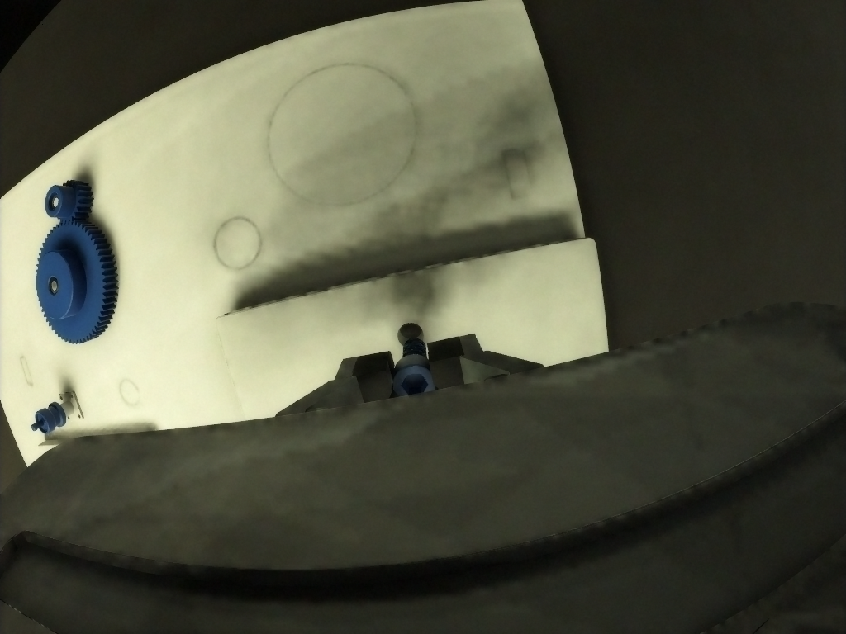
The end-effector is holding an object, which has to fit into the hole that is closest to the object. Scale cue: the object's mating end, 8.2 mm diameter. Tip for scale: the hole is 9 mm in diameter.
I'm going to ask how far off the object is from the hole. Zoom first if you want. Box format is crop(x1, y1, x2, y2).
crop(340, 310, 440, 410)
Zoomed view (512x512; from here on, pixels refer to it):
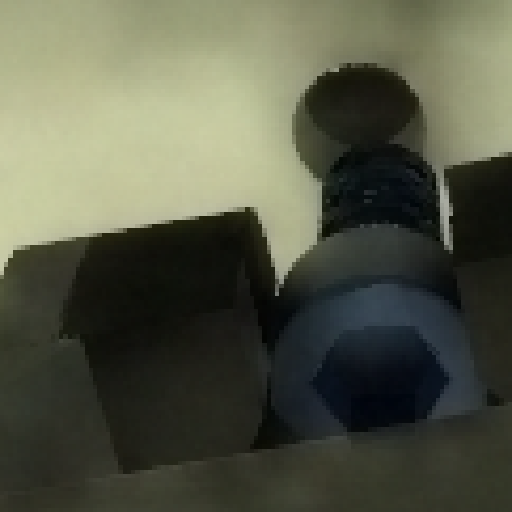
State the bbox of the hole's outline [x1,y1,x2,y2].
[295, 66, 423, 191]
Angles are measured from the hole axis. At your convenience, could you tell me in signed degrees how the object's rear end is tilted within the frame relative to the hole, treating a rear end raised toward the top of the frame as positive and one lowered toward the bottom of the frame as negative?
-7.1°
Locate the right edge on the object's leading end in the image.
(440, 194)
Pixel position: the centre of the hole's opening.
(359, 129)
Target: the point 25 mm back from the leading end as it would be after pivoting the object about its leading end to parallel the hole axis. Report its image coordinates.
(379, 306)
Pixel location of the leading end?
(380, 194)
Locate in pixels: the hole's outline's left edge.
(294, 129)
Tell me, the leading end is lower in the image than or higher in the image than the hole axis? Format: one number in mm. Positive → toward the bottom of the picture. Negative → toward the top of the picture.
3.8
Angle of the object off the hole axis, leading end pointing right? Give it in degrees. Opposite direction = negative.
0.4
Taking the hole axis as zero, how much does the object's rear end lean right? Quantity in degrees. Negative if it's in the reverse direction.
-0.4
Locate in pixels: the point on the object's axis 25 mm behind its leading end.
(376, 356)
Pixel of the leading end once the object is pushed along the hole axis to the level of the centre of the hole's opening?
(380, 181)
